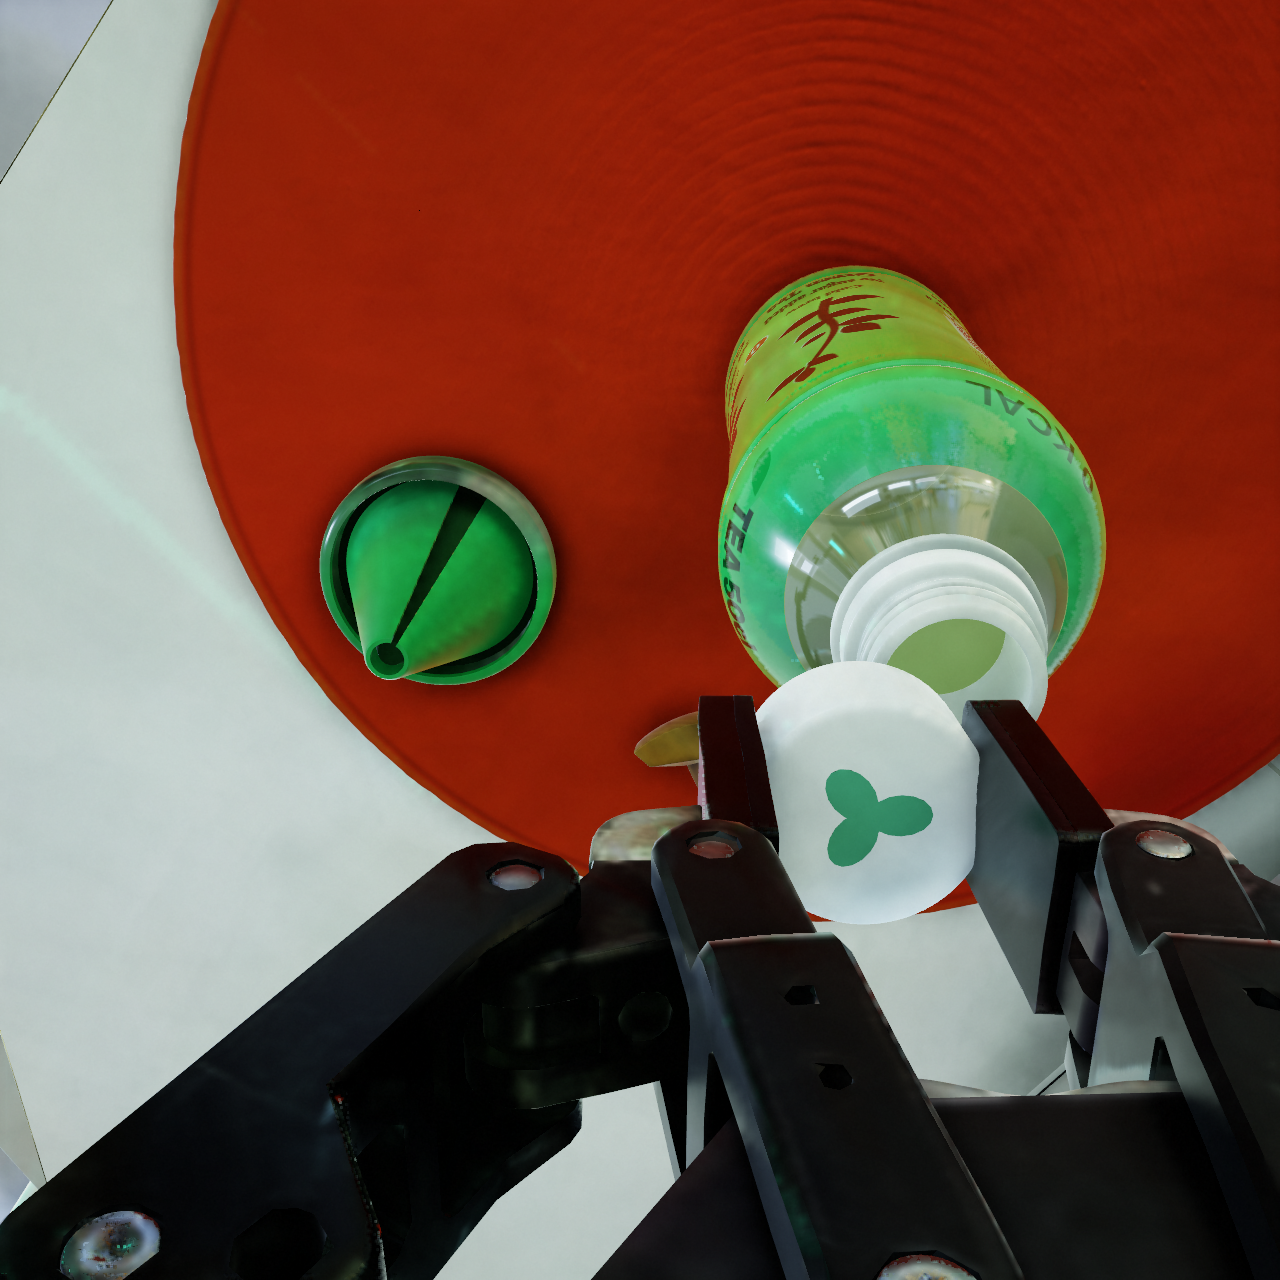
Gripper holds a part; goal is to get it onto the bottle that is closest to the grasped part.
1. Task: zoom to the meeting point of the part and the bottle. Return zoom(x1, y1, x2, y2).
zoom(640, 450, 1260, 1070)
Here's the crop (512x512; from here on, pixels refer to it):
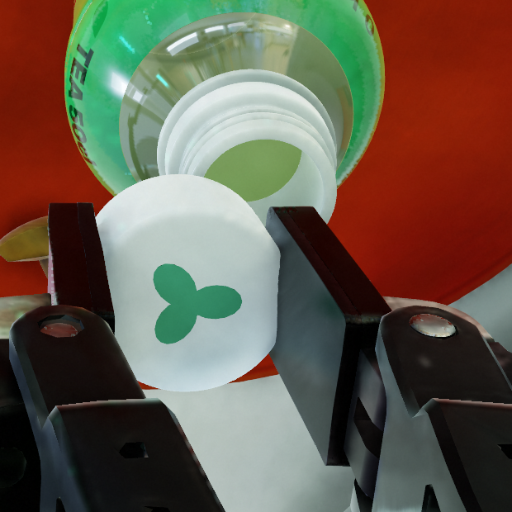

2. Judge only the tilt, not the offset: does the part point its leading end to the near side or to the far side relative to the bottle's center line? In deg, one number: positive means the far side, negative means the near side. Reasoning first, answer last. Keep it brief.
If it were straight, the part would be seen about 29° from end-on
It's seen about 23° from end-on
Its tail end leans 29 - 23 = 6° to the near side, so its leading end points to the far side
=> 6

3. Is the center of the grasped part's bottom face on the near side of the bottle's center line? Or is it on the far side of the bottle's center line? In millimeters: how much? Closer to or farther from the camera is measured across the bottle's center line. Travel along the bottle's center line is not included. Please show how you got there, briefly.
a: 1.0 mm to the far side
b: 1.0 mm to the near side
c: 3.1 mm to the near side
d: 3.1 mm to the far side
Leading end at x=173, y=262, bottle at x=261, y=197
Gap along the axis ≈ 13.4 mm
Pushed straight on, it lands at x=167, y=225
Its miss has a component of 5.3 px to the far side
Scale that way ≈ 5.25 px/mm
Offset = 5.3 / 5.25 = 1.0 mm
=> a

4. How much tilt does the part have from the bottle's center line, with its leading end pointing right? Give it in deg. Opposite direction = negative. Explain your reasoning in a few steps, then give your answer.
Leading end at x=173, y=262
10 mm back along its center line: x=183, y=286
If it were straight, that would be at x=178, y=293
The difference has a component of 6.8 px right
At about 6.58 px/mm, that's 6.8 / 6.58 = 1.0 mm
Its tail end leans asin(1.0 / 10) = 6° that way, so its leading end points left
=> -6

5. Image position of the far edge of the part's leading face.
x=197, y=344

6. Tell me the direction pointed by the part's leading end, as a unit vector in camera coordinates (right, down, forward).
[-0.01, -0.27, 0.96]

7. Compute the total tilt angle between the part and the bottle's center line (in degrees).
8
